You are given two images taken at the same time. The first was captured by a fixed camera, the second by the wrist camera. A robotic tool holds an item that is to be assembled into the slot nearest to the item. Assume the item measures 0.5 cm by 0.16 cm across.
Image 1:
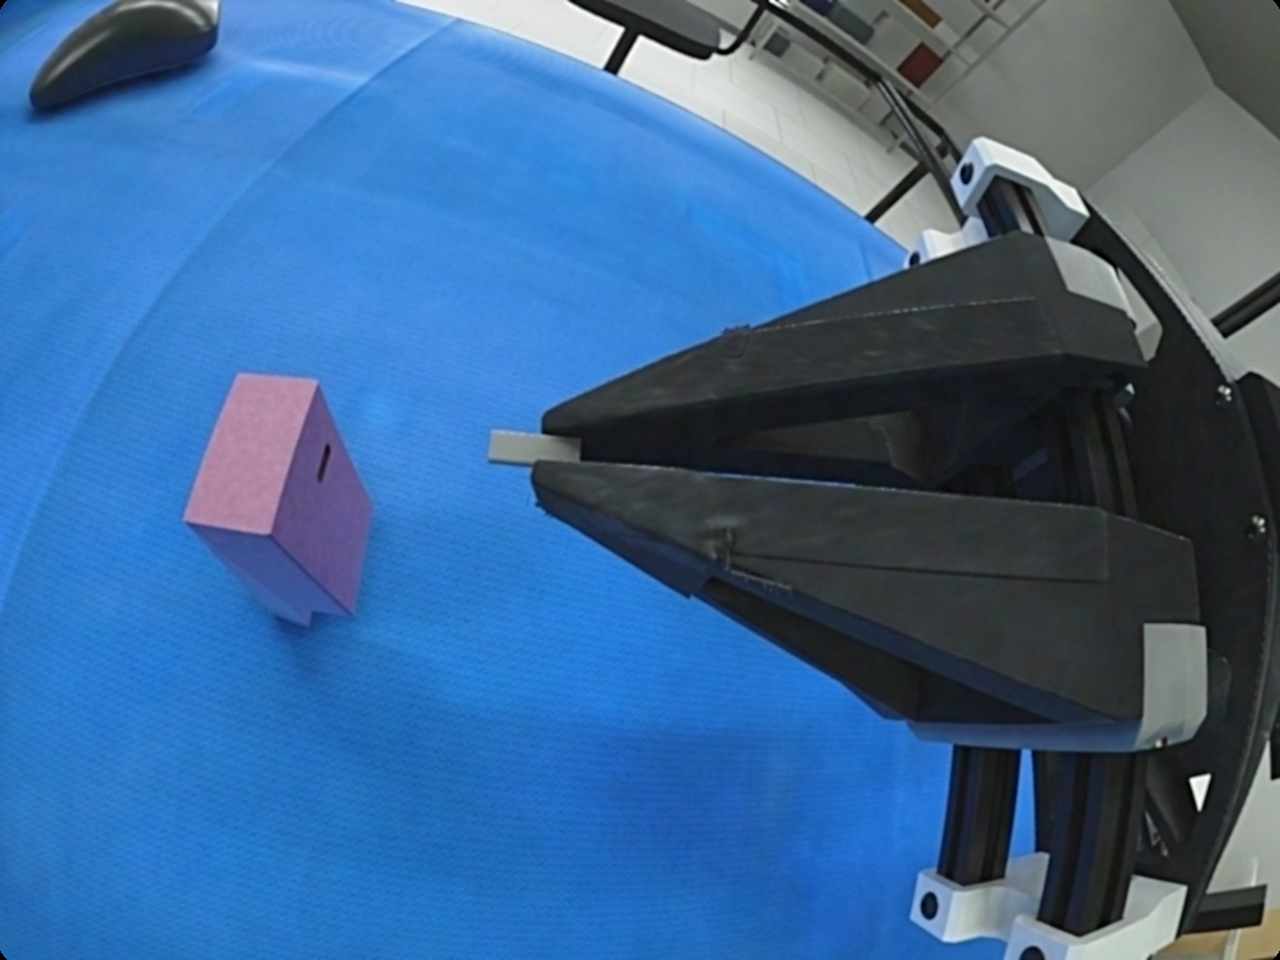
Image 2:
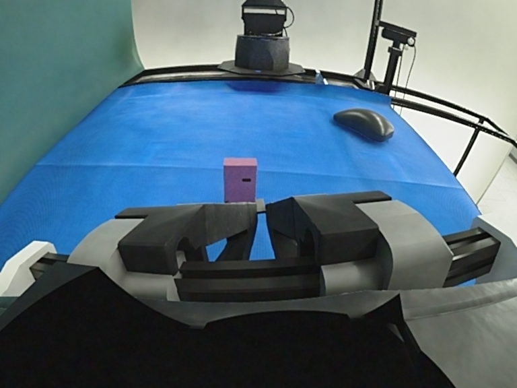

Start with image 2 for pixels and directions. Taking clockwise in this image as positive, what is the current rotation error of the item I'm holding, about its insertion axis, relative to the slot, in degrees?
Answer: -8°

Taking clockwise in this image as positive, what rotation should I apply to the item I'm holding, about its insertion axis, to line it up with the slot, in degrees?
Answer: +8°

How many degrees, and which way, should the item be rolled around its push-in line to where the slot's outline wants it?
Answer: 8° clockwise.

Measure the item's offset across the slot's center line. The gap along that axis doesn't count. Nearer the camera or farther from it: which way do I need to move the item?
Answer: Nearer the camera.

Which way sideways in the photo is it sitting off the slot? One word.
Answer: right

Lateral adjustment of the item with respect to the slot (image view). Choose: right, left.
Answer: Left

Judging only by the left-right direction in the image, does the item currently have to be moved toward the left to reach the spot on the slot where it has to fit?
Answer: Yes
